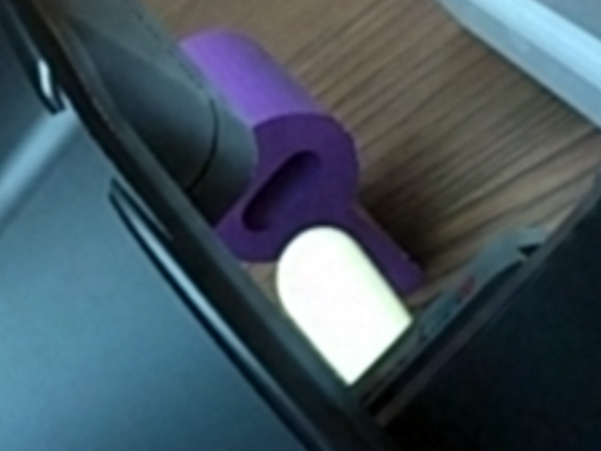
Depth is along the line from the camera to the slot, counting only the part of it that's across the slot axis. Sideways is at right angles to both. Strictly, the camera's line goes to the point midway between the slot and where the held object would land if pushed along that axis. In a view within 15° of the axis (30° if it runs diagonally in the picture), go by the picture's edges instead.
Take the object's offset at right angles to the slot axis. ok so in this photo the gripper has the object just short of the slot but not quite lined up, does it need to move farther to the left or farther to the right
farther to the right

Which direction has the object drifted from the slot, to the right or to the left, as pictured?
It has drifted to the left.

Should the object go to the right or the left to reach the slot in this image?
The right

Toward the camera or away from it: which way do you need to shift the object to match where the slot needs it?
Toward

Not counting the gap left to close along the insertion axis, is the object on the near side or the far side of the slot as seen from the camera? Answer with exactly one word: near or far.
far
